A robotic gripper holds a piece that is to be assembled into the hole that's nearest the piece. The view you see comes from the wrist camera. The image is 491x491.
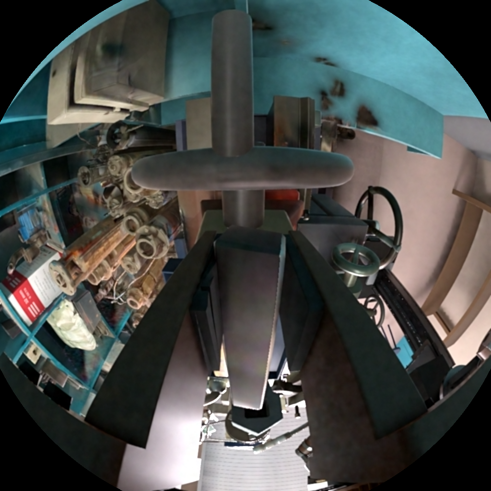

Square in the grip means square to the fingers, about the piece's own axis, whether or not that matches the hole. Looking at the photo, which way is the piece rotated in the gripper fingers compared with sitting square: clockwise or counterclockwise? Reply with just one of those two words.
clockwise
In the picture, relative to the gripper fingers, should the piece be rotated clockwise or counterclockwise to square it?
It should be rotated counterclockwise.
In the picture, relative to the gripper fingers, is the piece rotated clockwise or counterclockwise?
It's rotated clockwise.
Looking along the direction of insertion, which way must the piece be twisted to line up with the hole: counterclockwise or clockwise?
counterclockwise
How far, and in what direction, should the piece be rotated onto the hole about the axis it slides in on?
14 degrees counterclockwise
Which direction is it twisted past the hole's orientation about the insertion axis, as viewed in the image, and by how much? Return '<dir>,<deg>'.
clockwise,14
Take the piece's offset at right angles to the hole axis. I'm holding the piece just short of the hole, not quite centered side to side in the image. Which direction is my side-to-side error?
Leftward.
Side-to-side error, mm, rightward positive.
-6.3 mm
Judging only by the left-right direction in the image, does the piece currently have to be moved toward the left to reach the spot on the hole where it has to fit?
No
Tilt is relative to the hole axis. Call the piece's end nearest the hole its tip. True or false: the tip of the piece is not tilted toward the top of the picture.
True
